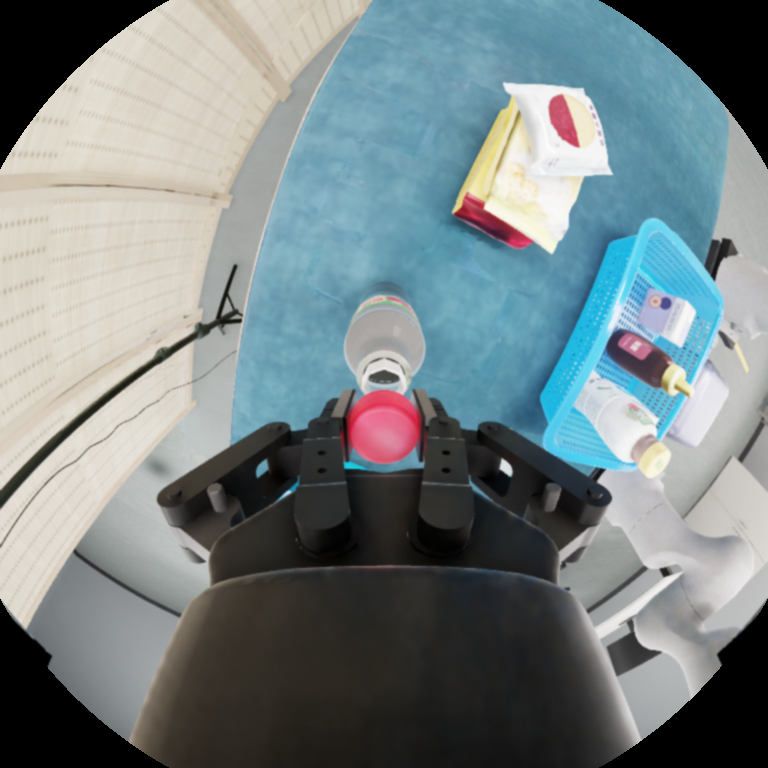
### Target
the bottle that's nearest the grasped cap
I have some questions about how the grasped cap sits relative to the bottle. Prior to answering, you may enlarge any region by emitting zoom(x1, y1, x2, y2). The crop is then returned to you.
zoom(310, 320, 460, 470)
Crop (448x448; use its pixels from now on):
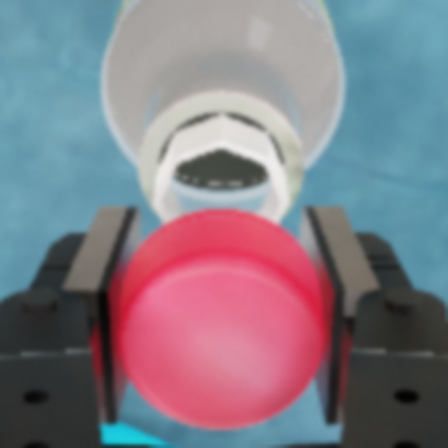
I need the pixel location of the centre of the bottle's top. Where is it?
(220, 202)
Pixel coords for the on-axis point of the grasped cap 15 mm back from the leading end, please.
(221, 347)
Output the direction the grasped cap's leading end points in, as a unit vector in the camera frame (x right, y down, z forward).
[0.00, -0.34, 0.94]
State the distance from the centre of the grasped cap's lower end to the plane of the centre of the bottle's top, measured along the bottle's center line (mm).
31.9 mm
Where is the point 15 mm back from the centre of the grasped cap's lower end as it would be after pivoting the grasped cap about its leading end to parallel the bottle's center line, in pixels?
(220, 358)
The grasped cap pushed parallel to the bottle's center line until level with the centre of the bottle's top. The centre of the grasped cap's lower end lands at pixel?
(222, 205)
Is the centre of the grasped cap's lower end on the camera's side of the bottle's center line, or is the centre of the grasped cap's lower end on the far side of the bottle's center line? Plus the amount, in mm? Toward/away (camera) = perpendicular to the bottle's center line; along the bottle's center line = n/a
Far side, 0.6 mm
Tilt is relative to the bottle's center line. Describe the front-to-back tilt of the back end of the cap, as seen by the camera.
Leaning toward the camera
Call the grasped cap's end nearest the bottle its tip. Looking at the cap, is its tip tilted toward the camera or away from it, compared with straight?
away
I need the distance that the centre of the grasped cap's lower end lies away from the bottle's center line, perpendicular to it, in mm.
0.7 mm
